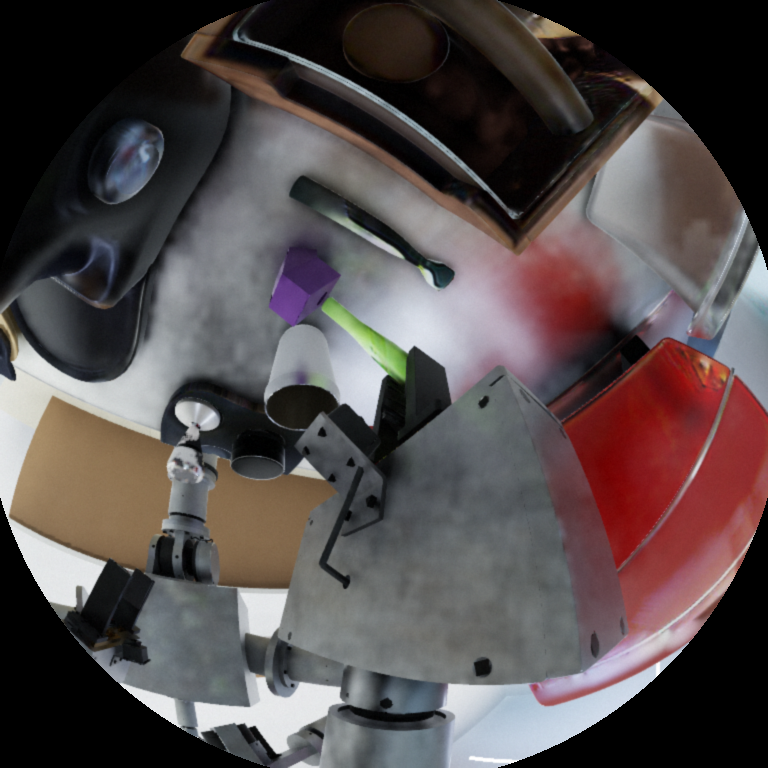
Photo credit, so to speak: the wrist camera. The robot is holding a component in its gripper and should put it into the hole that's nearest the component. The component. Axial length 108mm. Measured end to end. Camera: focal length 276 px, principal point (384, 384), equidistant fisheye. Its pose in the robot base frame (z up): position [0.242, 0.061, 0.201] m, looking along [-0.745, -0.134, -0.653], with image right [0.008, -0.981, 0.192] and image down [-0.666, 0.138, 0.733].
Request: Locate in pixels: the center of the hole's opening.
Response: (322, 298)
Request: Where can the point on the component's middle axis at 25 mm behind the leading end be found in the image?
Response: (351, 324)
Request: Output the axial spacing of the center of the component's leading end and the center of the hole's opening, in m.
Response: 0.002
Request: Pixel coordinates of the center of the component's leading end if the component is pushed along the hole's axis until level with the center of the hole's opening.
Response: (322, 299)
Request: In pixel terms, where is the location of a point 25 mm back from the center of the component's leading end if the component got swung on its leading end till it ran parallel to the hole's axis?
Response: (352, 323)
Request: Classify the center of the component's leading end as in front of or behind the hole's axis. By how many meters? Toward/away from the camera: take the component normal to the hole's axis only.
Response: Unclear from this view: somewhere between 0.003 m in front and 0.011 m behind. A closer look or another angle would help.
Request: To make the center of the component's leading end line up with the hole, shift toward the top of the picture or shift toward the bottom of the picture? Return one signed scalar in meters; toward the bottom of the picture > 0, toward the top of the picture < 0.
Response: -0.001
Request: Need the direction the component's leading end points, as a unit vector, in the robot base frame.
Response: [0.54, 0.67, -0.51]
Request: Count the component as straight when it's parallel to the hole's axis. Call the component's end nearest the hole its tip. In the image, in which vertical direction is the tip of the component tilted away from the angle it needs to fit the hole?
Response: Up
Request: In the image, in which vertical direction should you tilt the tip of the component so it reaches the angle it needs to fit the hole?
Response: Down
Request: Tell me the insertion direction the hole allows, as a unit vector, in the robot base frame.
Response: [0.52, 0.69, -0.49]
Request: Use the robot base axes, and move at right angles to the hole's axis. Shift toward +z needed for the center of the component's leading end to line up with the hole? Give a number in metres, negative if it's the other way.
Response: 0.002
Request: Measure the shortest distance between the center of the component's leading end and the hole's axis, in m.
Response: 0.003
